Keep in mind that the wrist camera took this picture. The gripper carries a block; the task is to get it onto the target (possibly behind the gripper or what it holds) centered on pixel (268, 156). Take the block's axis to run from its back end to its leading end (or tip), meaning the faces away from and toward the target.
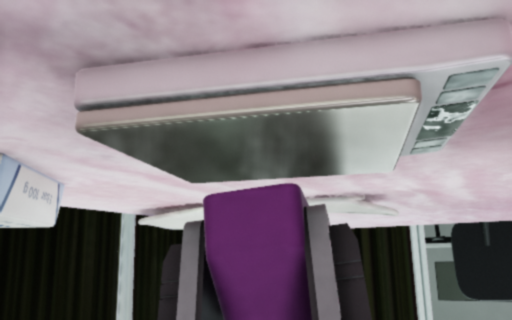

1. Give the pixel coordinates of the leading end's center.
[269, 212]
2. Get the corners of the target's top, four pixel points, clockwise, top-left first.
[65, 130], [428, 98], [394, 172], [190, 184]
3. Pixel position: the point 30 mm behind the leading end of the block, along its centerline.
[278, 306]
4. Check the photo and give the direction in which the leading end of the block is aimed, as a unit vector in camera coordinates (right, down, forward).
[-0.09, -0.94, 0.33]
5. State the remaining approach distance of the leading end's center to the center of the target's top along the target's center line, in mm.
20.9 mm
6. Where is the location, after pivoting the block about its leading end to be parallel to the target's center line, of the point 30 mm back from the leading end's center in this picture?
[271, 306]
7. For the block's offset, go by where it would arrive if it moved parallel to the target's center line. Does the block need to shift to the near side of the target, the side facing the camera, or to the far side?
far
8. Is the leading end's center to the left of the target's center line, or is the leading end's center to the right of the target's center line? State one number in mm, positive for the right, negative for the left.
-0.2
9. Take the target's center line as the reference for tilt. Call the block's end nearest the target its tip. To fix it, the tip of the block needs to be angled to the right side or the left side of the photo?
It needs to be angled to the right side.
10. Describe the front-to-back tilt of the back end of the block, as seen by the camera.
Leaning toward the camera
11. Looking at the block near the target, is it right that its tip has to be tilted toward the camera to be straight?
Yes
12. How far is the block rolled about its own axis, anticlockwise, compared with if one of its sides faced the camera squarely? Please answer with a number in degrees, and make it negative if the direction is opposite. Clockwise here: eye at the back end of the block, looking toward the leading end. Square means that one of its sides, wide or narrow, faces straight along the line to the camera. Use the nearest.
9
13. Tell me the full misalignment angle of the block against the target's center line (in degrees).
8°
